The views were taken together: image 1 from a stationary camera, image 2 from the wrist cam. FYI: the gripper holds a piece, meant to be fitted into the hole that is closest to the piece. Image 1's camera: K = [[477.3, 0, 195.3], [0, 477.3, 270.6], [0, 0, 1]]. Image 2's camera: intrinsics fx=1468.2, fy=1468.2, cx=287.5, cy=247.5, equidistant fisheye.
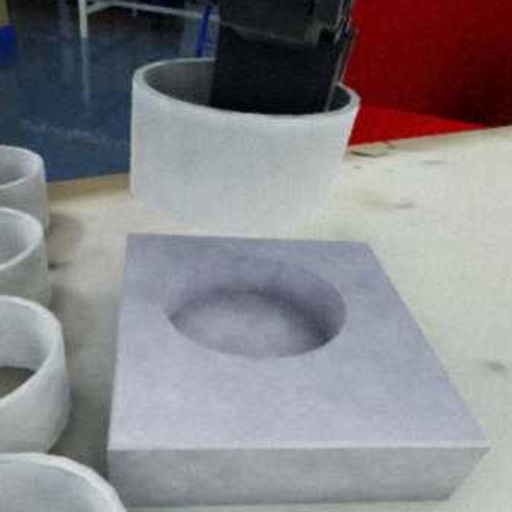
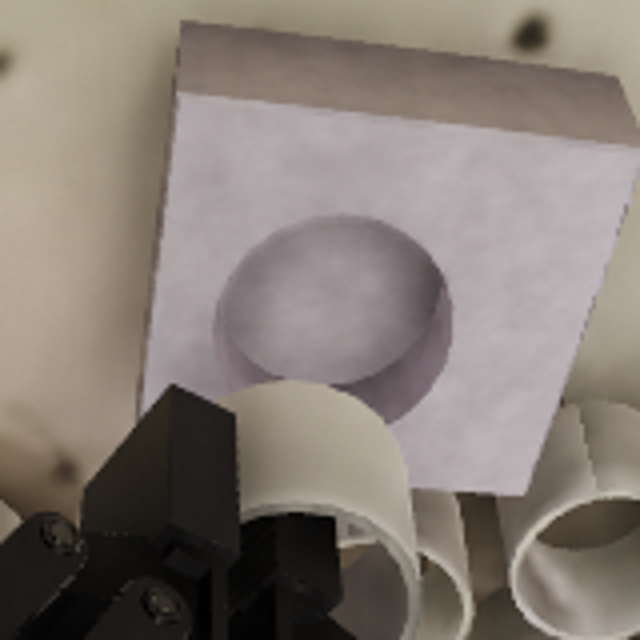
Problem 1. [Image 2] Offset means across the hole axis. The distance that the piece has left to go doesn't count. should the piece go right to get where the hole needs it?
yes

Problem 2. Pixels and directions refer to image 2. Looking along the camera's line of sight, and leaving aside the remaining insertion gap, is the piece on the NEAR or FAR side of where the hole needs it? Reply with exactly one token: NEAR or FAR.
FAR

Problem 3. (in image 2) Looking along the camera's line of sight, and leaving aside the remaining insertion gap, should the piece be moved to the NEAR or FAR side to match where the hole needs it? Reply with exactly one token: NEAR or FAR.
NEAR

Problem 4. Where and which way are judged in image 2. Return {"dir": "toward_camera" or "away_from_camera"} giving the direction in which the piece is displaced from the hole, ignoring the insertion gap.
{"dir": "away_from_camera"}
